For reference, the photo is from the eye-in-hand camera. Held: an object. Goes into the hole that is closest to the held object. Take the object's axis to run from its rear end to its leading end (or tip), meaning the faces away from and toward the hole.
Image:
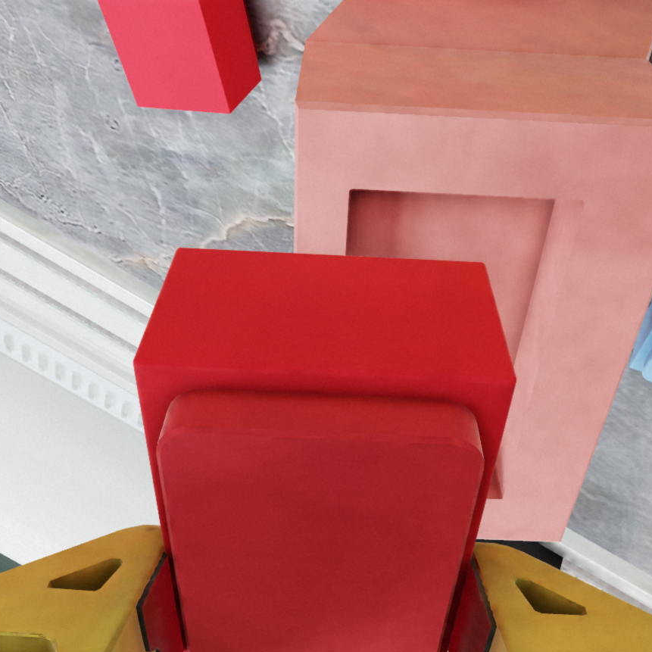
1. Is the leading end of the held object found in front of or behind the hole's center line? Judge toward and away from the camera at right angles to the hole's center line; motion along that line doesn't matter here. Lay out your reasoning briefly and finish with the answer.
Leading end at (322, 473), hole at (438, 369)
Gap along the axis ≈ 41.7 mm
Pushed straight in, it lands at (329, 299)
Its miss has a component of 77.7 px toward the viewer
Scale that way ≈ 4.56 px/mm
Offset = 77.7 / 4.56 = 17.0 mm
So: in front

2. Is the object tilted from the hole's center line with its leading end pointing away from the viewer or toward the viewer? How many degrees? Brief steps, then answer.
If it were straight, the object would be seen about 46° from end-on
It's seen about 46° from end-on
Its rear end leans 46 - 46 = 0°
So: 0°

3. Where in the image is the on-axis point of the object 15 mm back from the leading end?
(317, 569)

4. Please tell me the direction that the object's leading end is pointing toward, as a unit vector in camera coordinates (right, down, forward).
[0.02, -0.63, 0.77]

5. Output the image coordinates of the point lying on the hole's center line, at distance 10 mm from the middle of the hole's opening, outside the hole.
(443, 404)

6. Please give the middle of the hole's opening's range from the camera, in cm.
13.7 cm

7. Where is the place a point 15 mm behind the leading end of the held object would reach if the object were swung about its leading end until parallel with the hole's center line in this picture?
(318, 569)
